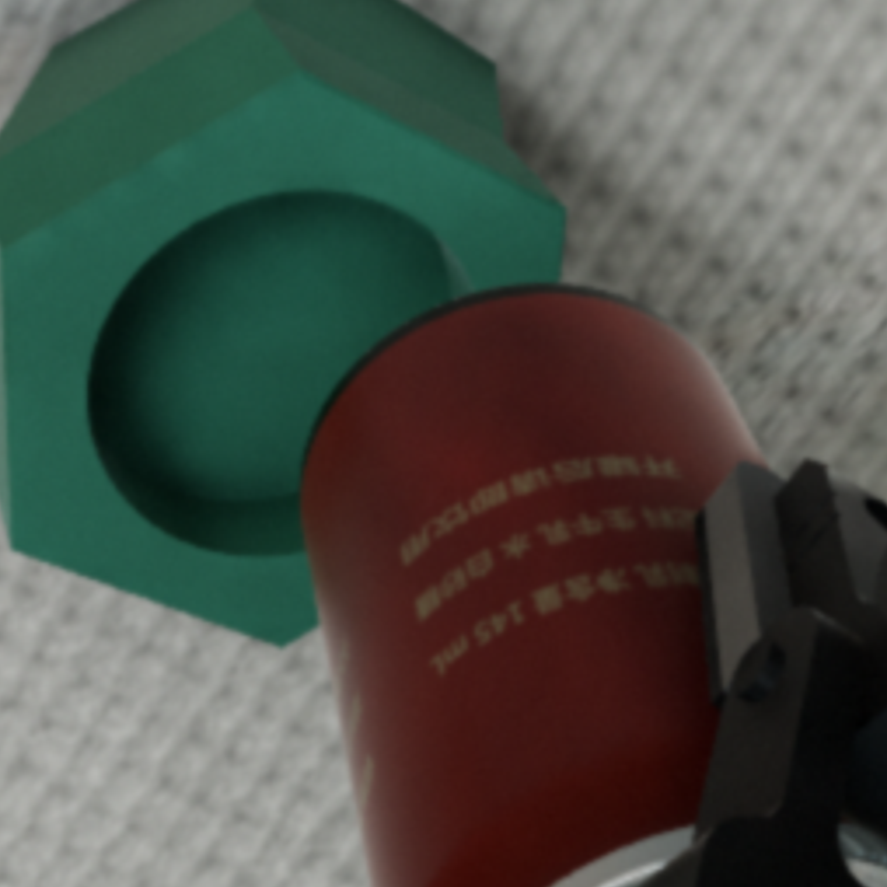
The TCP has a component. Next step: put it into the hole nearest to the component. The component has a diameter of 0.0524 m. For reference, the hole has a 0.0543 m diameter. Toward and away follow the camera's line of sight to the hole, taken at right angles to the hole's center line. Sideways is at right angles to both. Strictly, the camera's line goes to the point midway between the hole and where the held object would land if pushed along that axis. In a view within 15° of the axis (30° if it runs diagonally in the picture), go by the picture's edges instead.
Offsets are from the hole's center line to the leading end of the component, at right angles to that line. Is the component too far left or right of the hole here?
right
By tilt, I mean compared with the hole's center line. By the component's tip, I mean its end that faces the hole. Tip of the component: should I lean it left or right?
Left.
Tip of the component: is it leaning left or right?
Right.
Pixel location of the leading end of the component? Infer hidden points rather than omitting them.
[519, 475]
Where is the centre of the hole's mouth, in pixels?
[292, 380]
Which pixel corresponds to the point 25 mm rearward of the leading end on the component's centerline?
[564, 603]
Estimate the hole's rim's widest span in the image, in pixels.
411
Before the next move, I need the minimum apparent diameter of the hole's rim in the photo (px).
350
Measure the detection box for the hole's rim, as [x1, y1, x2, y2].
[87, 190, 485, 556]
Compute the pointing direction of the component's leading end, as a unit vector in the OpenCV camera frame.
[-0.17, -0.52, 0.84]
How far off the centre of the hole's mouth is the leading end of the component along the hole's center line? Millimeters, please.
40.0 mm
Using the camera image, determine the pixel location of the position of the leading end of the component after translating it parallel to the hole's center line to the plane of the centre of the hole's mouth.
[416, 328]
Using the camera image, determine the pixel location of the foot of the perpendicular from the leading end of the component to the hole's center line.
[379, 536]
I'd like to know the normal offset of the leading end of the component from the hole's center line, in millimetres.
18.0
